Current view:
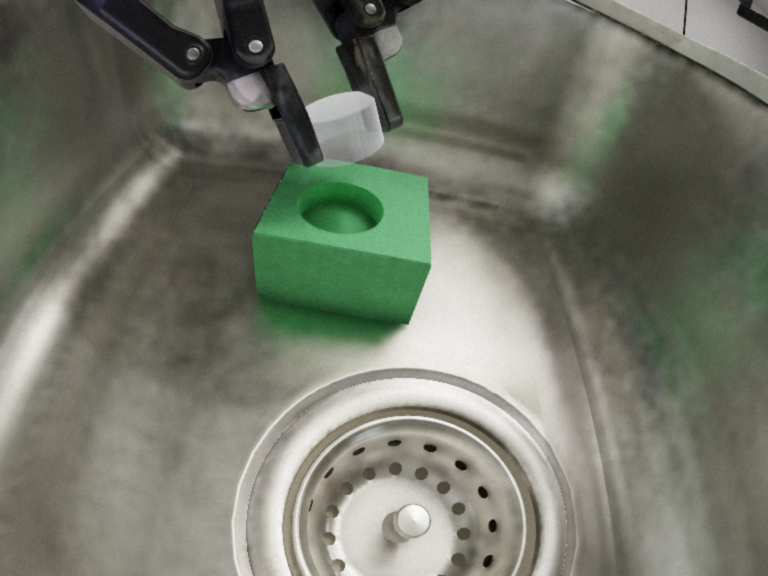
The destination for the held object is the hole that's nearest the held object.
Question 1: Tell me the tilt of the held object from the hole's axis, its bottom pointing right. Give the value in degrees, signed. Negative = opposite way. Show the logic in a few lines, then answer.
Bottom at (346, 147)
10 mm back along its center line: (339, 124)
If it were straight, that would be at (349, 123)
The difference has a component of 10.1 px left
At about 2.69 px/mm, that's 10.1 / 2.69 = 3.8 mm
Its top leans asin(3.8 / 10) = 22° that way, so its bottom points right
Answer: +22
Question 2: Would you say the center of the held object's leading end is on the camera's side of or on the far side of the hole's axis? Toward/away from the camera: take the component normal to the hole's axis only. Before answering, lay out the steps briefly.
Bottom at (346, 147), hole at (340, 205)
Gap along the axis ≈ 18.6 mm
Pushed straight in, it lands at (340, 186)
Its miss has a component of 18.7 px away from the camera
Scale that way ≈ 1.4 px/mm
Offset = 18.7 / 1.4 = 13.4 mm
Answer: Far side
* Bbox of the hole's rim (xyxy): [297, 182, 384, 233]
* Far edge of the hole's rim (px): (343, 182)
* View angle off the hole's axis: 54°
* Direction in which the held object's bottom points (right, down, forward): [0.20, 0.65, 0.73]
